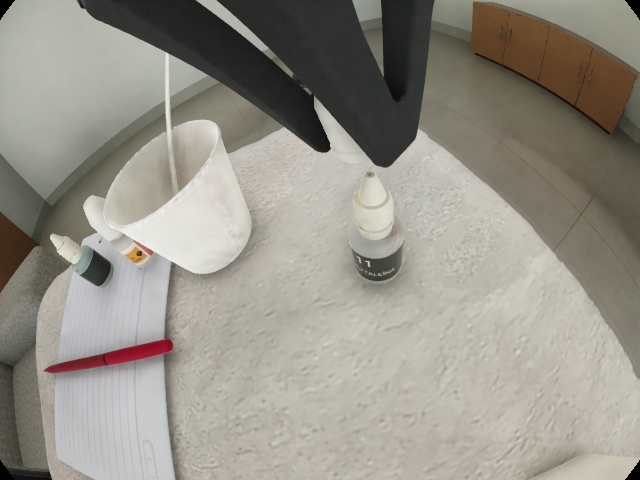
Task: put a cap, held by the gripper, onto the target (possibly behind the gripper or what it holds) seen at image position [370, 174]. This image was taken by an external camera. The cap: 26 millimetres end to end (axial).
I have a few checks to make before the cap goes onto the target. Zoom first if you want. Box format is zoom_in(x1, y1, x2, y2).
zoom_in(300, 90, 430, 220)
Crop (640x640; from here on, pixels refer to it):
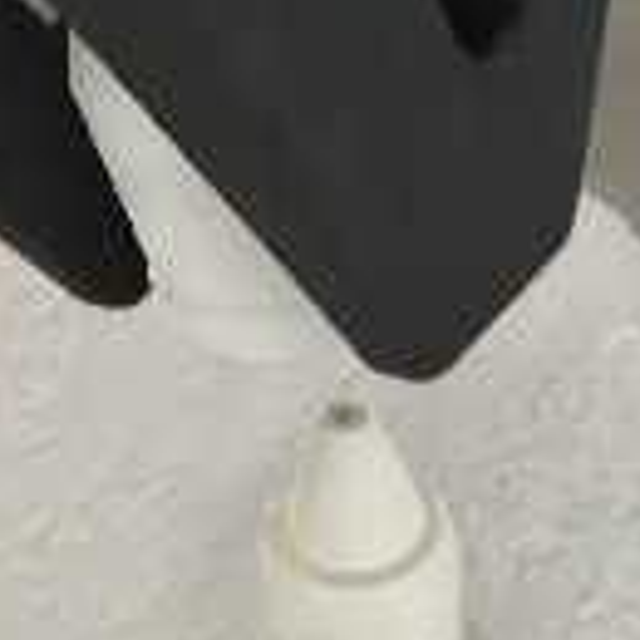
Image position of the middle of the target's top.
(345, 416)
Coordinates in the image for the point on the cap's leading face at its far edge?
(330, 180)
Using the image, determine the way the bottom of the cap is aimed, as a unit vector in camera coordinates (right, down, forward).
[0.38, 0.63, 0.68]
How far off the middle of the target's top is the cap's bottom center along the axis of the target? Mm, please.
12.5 mm
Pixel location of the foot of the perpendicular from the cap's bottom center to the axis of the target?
(330, 253)
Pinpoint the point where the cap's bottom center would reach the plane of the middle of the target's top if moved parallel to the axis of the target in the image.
(347, 420)
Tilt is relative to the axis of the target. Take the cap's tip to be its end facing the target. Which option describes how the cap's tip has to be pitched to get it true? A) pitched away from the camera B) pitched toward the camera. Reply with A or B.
A
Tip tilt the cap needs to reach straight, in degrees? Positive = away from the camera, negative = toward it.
+9°
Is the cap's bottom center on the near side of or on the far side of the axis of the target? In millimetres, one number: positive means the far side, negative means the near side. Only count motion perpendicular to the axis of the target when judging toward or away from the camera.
-0.3
